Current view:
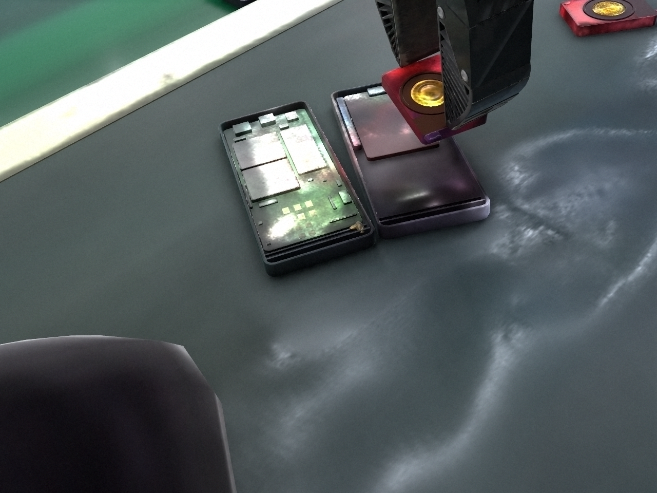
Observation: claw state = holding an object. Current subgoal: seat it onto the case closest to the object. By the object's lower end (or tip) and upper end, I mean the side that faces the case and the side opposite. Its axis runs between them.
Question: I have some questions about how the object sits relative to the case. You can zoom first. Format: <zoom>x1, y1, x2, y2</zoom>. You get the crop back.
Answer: <zoom>297, 0, 657, 360</zoom>
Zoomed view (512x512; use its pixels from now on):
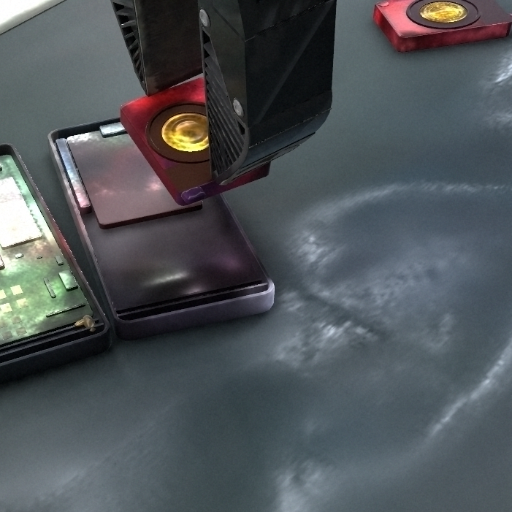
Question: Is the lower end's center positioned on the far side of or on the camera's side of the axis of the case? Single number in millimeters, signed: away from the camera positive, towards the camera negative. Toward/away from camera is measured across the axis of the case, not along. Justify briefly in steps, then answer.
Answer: Lower end at (192, 147), case at (148, 201)
Gap along the axis ≈ 16.2 mm
Pushed straight on, it lands at (192, 186)
Its miss has a component of 13.0 px away from the camera
Scale that way ≈ 1.75 px/mm
Offset = 13.0 / 1.75 = 7.4 mm
Final answer: 7.4
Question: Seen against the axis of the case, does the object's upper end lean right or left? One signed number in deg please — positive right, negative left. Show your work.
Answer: Lower end at (192, 147)
10 mm back along its center line: (193, 123)
If it were straight, that would be at (192, 120)
The difference has a component of 0.9 px right
At about 3.12 px/mm, that's 0.9 / 3.12 = 0.3 mm
Its upper end leans asin(0.3 / 10) = 2° that way, so its lower end points left
Final answer: 2
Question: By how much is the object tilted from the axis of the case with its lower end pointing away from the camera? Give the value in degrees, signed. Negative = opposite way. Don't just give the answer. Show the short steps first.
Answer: Lower end at (192, 147)
10 mm back along its center line: (193, 123)
If it were straight, that would be at (192, 120)
The difference has a component of 2.7 px towards the camera
At about 1.69 px/mm, that's 2.7 / 1.69 = 1.6 mm
Its upper end leans asin(1.6 / 10) = 9° that way, so its lower end points away from the camera
Final answer: 9
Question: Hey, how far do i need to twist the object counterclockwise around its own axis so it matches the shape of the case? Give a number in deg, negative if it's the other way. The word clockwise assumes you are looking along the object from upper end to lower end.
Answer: -10
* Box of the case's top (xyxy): [44, 104, 280, 327]
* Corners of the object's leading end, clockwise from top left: (118, 120), (204, 90), (272, 175), (180, 209)
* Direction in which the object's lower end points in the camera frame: [0.09, 0.58, 0.81]
